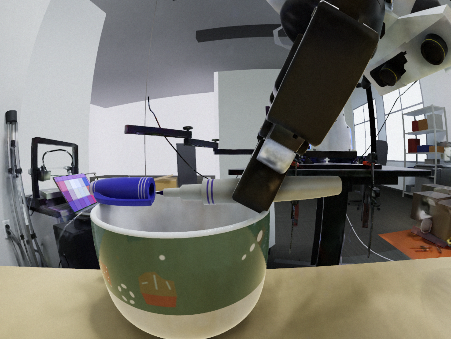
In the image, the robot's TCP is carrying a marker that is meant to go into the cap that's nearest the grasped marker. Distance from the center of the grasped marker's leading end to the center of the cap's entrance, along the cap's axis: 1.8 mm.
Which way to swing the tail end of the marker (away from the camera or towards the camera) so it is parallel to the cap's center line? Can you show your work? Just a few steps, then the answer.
If it were straight, the marker would be seen about 72° from end-on
It's seen about 63° from end-on
Its tail end leans 72 - 63 = 9° towards the camera, so its leading end points away from the camera
Answer: Away
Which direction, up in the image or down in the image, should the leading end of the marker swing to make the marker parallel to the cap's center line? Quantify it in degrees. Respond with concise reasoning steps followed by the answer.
Leading end at [153, 192]
50 mm back along its center line: [227, 191]
If it were straight, that would be at [228, 194]
The difference has a component of 2.8 px up in the image
At about 1.58 px/mm, that's 2.8 / 1.58 = 1.8 mm
Its tail end leans asin(1.8 / 50) = 2° that way, so its leading end points down in the image
Answer: Up, 2°
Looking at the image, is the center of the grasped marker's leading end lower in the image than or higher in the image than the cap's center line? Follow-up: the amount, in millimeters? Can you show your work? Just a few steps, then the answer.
Leading end at [153, 192], cap at [151, 190]
Gap along the axis ≈ 1.8 mm
Pushed straight in, it lands at [151, 192]
Its miss has a component of 2.2 px down in the image
Scale that way ≈ 1.48 px/mm
Offset = 2.2 / 1.48 = 1.5 mm
Answer: Lower, 1.5 mm
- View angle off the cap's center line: 71°
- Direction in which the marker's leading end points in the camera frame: [-0.99, 0.05, 0.11]
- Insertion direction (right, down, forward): [-1.00, -0.01, -0.03]
